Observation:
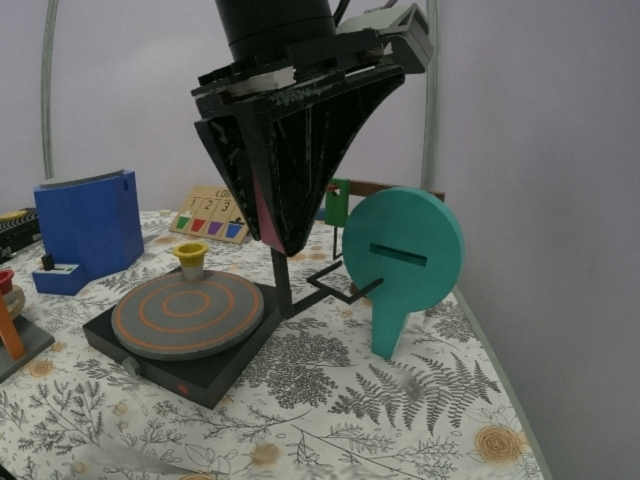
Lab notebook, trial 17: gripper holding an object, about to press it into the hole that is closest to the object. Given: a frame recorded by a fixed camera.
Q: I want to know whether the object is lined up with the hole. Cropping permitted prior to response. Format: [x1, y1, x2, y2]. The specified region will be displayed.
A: [260, 170, 470, 380]
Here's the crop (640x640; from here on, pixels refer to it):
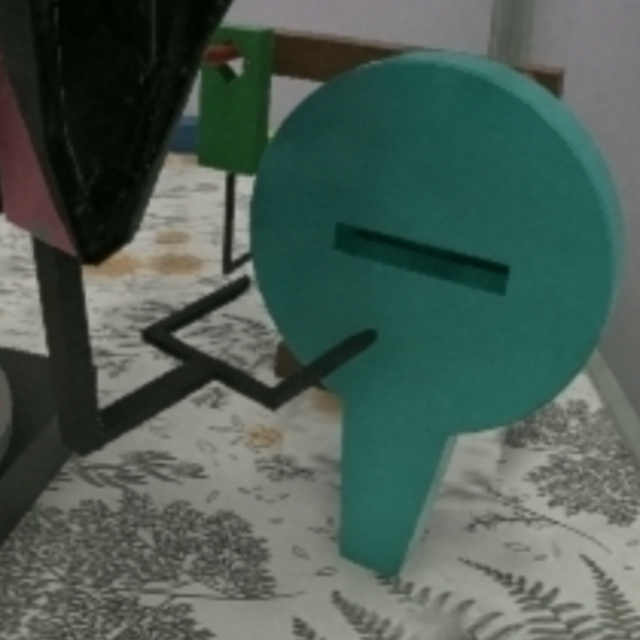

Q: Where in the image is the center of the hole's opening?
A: [418, 258]

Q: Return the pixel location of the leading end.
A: [308, 306]

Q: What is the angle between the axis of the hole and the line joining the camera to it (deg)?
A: 27 degrees

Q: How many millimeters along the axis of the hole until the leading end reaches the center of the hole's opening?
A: 22 mm

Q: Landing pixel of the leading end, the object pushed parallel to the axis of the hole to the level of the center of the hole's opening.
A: [343, 279]

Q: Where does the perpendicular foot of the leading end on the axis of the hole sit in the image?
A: [388, 285]

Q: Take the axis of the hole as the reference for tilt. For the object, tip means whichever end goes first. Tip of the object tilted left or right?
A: Right

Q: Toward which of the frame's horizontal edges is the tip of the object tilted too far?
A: Toward the top edge

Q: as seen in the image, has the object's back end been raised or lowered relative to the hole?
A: it's been lowered.

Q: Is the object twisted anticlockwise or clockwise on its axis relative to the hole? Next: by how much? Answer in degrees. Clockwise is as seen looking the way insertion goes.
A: anticlockwise, 1 degree

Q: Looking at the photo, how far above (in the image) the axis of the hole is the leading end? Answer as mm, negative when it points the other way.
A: -11

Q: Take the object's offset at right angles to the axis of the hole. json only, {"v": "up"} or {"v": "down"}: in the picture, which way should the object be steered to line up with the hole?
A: {"v": "up"}

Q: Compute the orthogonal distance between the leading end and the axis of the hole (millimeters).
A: 25 mm
